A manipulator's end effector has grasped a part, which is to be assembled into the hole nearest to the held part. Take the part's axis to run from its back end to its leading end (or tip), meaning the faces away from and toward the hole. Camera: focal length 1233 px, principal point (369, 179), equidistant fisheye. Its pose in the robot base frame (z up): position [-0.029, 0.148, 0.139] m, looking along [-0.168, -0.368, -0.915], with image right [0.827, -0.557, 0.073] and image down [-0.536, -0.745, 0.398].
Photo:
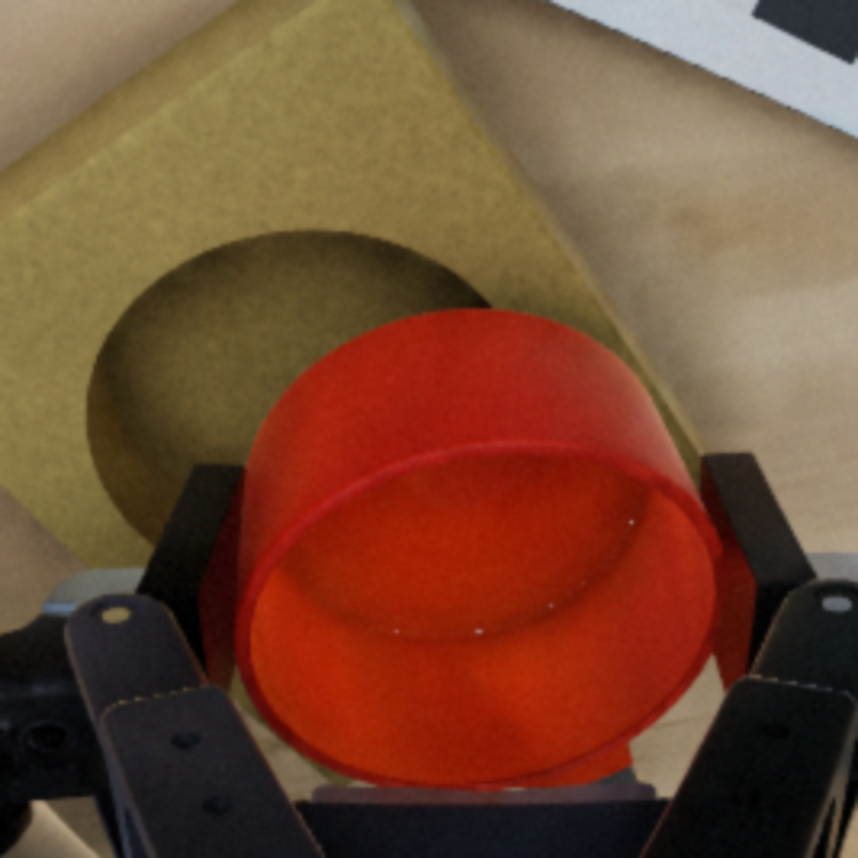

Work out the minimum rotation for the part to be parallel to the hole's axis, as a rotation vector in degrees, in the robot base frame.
[0, 0, 0]
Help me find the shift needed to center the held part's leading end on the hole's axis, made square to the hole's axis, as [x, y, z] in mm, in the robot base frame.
[-12.5, 19.1, 0.0]
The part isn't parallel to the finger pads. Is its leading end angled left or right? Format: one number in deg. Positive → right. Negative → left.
-7
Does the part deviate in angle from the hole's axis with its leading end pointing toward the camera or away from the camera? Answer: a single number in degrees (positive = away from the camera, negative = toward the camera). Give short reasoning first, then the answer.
If it were straight, the part would be seen about 38° from end-on
It's seen about 39° from end-on
Its back end leans 39 - 38 = 1° away from the camera, so its leading end points toward the camera
So: -1
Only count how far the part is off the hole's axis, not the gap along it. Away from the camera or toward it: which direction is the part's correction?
Toward the camera.
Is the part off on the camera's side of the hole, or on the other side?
the other side
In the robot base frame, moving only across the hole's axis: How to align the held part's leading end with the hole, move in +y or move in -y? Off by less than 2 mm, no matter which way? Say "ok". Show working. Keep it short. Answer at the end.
Move right ≈ -19.8 mm, along [0.89, -0.46, 0.00]
Move away from the camera ≈ -11.3 mm, along [-0.46, -0.89, 0.00]
y: -19.8 × -0.46 + -11.3 × -0.89 = 19.2 mm
So: +y
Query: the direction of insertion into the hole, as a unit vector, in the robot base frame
[0.00, 0.00, -1.00]
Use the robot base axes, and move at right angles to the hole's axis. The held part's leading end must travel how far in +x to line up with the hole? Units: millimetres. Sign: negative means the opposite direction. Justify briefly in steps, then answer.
Move right ≈ -19.8 mm, along [0.89, -0.46, 0.00]
Move away from the camera ≈ -11.3 mm, along [-0.46, -0.89, 0.00]
x: -19.8 × 0.89 + -11.3 × -0.46 = -12.4 mm
So: -12.4
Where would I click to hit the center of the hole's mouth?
(309, 431)
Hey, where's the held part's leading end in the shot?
(455, 482)
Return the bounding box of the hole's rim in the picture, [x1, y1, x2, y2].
[85, 231, 529, 594]
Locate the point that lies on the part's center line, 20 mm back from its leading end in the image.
(474, 573)
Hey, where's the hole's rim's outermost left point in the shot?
(91, 457)
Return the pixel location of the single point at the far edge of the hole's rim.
(338, 593)
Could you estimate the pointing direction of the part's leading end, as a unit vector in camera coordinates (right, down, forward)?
[-0.07, -0.40, 0.91]
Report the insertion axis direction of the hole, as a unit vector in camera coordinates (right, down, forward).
[-0.07, -0.40, 0.91]
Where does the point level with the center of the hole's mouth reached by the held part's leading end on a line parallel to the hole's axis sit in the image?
(453, 474)
